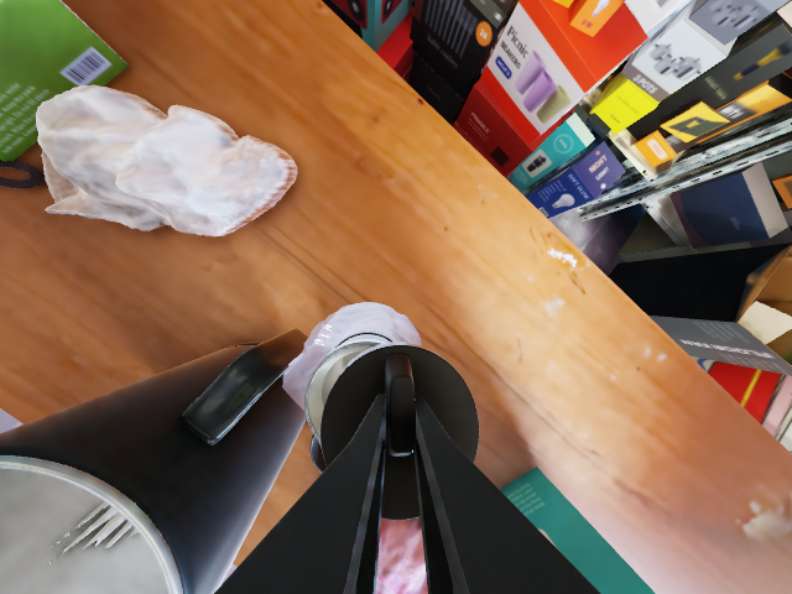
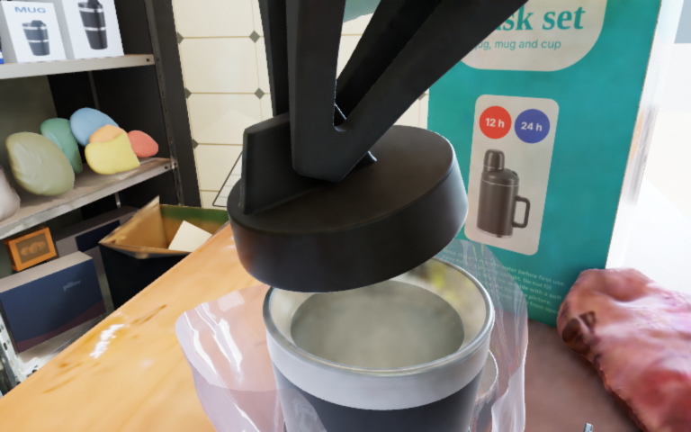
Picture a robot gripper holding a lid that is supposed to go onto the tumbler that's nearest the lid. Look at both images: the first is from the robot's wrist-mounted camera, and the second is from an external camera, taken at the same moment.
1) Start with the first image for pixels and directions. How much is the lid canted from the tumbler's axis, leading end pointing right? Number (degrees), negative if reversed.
1
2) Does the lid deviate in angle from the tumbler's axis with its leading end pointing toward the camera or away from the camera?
Away
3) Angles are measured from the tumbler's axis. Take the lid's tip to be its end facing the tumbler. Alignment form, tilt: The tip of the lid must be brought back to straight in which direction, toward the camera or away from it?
The tip must be brought back 14° toward the camera.
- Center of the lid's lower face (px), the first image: (398, 416)
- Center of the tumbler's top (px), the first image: (365, 400)
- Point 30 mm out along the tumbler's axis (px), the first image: (363, 430)
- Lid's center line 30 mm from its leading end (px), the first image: (403, 436)
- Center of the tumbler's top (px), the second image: (376, 294)
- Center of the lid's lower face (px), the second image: (349, 216)
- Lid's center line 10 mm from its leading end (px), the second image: (342, 189)
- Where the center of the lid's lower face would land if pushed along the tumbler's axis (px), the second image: (350, 270)
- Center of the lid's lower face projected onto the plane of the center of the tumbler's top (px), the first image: (394, 398)
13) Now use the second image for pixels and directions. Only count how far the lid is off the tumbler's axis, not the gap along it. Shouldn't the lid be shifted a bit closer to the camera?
Yes
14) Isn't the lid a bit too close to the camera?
No
